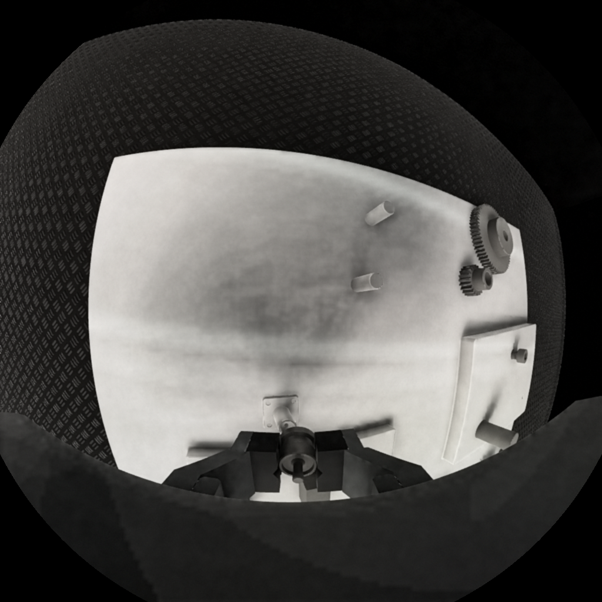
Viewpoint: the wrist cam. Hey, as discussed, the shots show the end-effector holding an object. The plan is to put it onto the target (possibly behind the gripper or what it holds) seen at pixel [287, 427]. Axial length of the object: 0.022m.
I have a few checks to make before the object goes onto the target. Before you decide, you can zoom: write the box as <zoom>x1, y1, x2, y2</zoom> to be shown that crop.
<zoom>270, 390, 370, 490</zoom>
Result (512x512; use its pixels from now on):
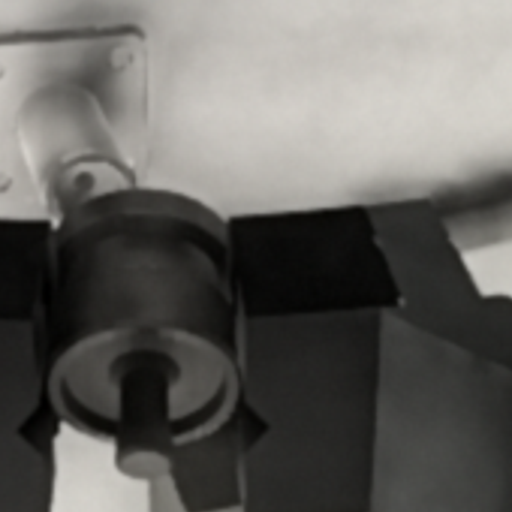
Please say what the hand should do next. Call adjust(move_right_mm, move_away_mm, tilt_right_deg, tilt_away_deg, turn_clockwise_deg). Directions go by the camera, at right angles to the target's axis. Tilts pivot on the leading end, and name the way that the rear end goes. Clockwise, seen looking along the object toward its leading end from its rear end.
adjust(-1.7, -0.8, 15, -3, 0)
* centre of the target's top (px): [89, 193]
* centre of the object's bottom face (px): [142, 256]
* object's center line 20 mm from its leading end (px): [144, 442]
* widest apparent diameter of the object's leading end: 192 px
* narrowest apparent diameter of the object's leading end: 138 px
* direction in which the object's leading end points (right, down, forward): [-0.02, -0.10, 0.99]
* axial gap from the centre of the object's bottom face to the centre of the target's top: 11.1 mm
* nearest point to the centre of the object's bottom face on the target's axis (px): [118, 257]
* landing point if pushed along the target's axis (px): [111, 192]
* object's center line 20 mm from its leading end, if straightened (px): [218, 407]
